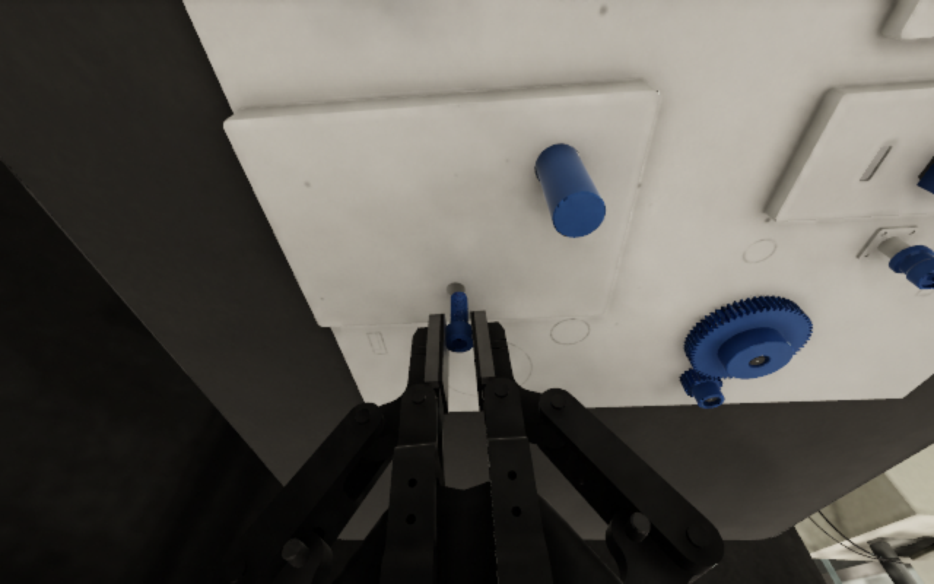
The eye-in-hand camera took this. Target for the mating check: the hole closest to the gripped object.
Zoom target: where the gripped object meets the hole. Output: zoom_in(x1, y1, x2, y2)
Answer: zoom_in(390, 220, 540, 370)
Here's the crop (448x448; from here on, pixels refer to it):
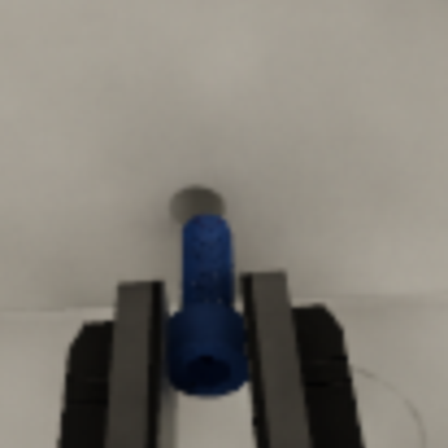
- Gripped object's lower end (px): (207, 232)
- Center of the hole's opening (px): (197, 208)
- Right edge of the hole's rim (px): (224, 209)
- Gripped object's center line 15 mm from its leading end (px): (207, 302)
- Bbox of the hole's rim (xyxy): [169, 187, 224, 229]
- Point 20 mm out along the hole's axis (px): (193, 298)
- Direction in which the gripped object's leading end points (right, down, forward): [-0.02, -0.70, 0.72]
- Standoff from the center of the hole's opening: 3.4 mm
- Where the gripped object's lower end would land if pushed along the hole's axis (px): (207, 218)
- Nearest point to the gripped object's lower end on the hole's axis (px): (196, 222)
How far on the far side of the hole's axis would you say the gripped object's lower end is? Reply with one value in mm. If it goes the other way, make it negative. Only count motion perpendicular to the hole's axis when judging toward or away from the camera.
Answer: 2.1
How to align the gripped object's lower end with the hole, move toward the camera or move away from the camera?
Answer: Toward
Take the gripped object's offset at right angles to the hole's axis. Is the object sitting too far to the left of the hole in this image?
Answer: No
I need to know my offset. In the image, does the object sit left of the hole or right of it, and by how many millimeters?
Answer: Right of it, 1.8 mm
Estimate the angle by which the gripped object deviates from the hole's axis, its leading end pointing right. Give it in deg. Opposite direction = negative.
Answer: -1
